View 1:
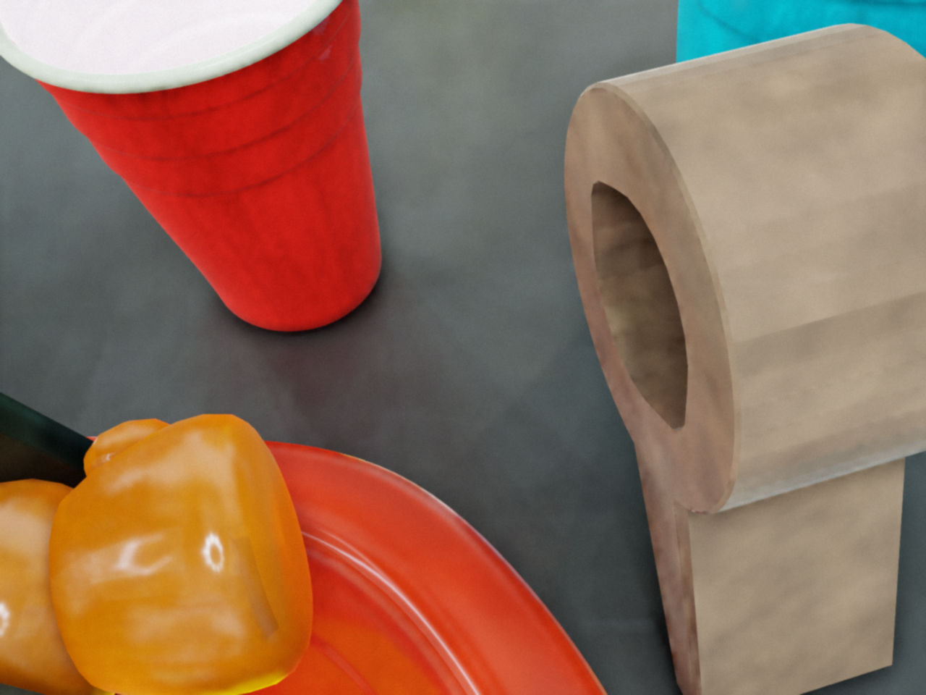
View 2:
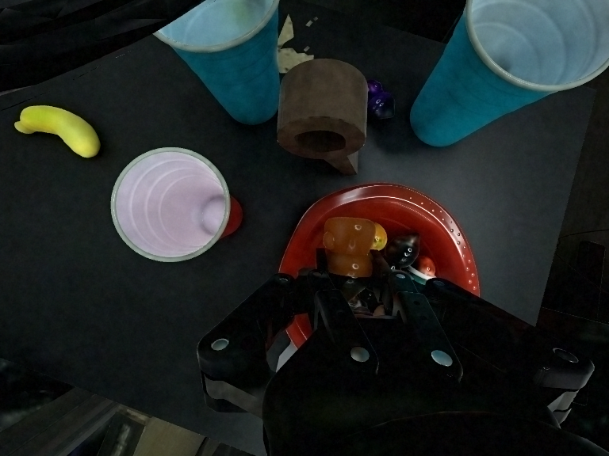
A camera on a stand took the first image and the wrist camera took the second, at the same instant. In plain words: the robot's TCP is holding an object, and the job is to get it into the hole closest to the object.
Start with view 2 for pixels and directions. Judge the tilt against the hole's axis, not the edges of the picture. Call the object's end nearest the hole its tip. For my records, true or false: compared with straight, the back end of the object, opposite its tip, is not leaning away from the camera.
False
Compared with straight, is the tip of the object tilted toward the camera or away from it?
The tip is tilted 2° toward the camera.
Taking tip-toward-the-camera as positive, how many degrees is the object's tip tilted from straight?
2 degrees
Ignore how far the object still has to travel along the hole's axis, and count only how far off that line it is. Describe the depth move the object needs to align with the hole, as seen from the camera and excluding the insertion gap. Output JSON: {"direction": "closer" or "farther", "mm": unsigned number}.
{"direction": "farther", "mm": 1}
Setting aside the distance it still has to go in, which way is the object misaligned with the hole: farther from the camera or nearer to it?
Nearer
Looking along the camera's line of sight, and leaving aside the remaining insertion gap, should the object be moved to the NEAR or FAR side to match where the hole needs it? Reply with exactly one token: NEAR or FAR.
FAR
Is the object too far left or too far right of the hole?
right
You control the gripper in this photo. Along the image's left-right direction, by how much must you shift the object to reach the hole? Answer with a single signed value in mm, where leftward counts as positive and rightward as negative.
+25 mm
